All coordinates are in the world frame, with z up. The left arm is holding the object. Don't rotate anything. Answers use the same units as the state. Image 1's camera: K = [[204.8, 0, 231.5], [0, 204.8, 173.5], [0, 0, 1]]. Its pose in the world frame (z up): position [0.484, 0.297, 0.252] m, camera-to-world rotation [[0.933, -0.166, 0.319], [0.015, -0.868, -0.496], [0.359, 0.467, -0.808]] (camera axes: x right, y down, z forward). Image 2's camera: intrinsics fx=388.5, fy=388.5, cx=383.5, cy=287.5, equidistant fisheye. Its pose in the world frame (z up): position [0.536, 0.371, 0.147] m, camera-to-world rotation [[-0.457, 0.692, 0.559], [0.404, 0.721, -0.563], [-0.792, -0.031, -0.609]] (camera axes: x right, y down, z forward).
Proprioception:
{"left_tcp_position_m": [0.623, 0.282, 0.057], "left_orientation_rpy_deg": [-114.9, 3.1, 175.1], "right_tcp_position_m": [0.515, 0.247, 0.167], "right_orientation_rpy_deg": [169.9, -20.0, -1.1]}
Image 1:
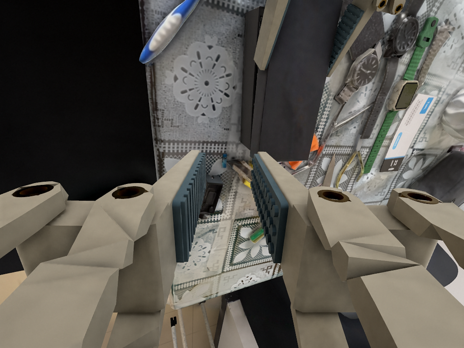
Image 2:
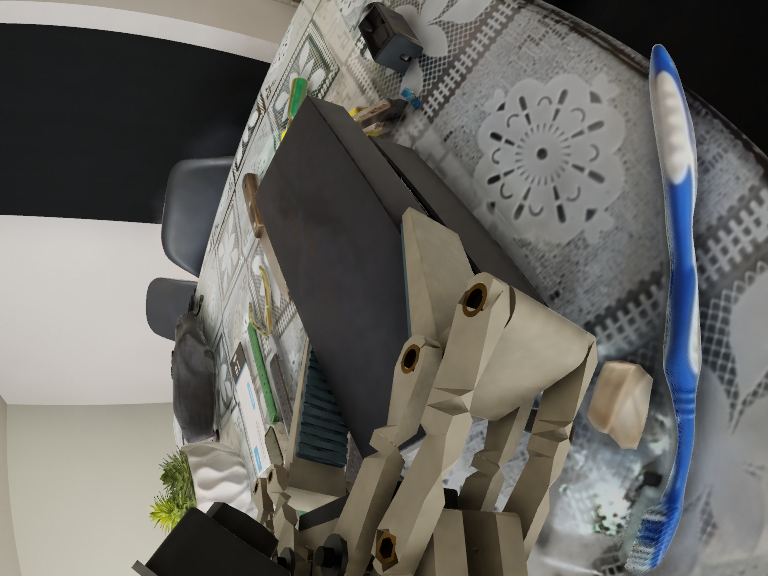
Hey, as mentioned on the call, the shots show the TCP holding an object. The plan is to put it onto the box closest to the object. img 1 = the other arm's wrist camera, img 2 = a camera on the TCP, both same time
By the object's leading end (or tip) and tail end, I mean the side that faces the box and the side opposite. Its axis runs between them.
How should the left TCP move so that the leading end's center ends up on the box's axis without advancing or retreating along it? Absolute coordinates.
[0.626, 0.279, 0.057]
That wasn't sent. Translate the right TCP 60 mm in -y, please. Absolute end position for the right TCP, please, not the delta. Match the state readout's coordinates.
[0.515, 0.187, 0.167]
